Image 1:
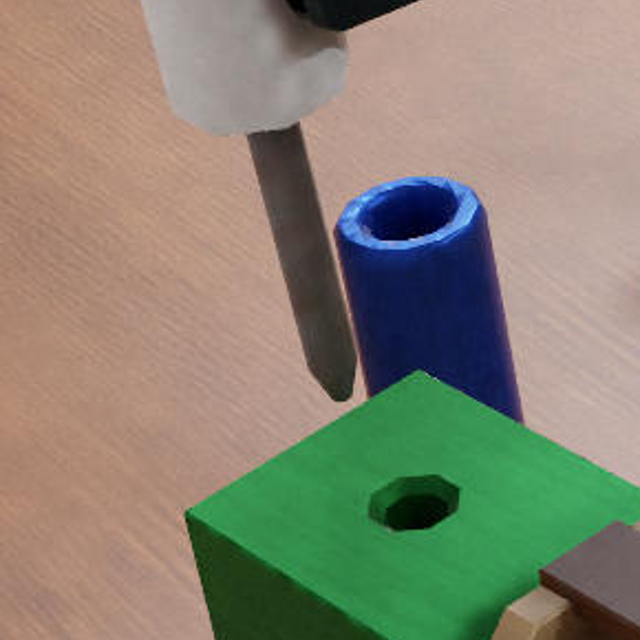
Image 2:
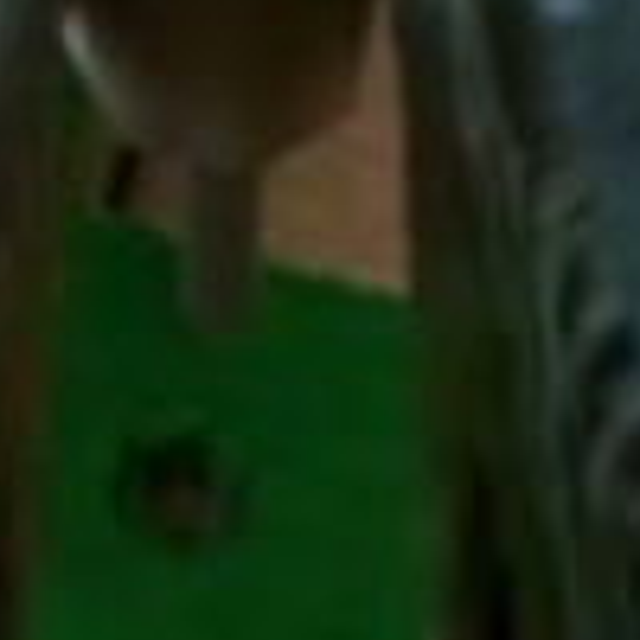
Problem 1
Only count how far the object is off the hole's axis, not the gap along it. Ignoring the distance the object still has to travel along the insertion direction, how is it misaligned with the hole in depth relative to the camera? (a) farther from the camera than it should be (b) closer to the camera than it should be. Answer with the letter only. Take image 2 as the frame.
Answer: a
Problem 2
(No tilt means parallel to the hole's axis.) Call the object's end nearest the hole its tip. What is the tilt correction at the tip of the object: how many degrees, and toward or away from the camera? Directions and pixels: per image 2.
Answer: 3° away from the camera
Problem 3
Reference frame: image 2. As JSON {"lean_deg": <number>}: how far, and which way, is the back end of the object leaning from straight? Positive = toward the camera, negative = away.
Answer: {"lean_deg": -3}
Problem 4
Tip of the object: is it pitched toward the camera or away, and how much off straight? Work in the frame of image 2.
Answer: Toward, 3°
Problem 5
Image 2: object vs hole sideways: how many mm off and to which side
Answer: 2.1 mm, right
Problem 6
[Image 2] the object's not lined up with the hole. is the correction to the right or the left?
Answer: to the left
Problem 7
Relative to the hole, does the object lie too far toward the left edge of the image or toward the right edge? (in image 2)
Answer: It lies too far toward the right edge.
